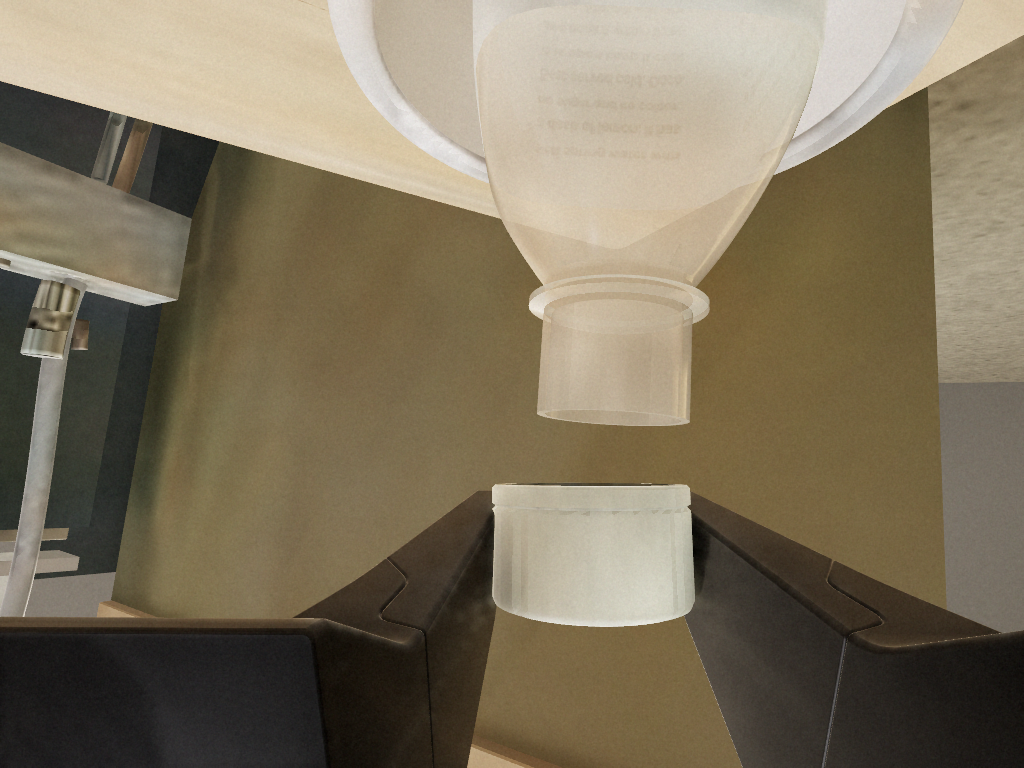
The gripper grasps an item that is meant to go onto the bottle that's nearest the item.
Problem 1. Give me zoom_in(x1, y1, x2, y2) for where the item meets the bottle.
zoom_in(460, 400, 820, 760)
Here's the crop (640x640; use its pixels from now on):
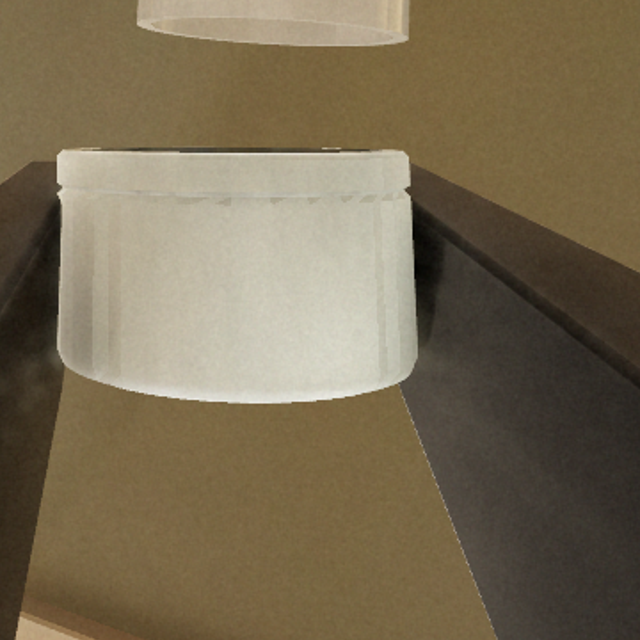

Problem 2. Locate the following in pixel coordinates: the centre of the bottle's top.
[269, 33]

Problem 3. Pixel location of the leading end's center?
[229, 149]

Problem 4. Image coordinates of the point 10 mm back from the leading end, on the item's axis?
[231, 259]

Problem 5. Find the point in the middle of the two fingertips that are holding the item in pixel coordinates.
[199, 209]

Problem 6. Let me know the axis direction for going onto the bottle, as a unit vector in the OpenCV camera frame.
[0.08, -0.99, 0.15]

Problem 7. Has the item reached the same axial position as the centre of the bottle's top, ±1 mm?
No

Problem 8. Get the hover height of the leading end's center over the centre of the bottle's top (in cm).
1.10

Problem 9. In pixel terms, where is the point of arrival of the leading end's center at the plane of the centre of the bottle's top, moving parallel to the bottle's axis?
[235, 33]

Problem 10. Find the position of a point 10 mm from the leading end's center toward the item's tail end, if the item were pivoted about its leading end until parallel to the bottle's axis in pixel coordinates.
[223, 258]

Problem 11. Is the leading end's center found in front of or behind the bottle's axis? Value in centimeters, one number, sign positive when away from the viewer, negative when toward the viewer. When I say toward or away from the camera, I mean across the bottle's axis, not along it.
+0.24

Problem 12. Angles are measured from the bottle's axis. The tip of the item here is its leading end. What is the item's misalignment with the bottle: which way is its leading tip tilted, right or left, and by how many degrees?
Left, 4 degrees

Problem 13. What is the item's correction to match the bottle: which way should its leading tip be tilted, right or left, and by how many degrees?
Right, 4 degrees

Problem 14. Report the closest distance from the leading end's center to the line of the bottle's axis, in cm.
0.40
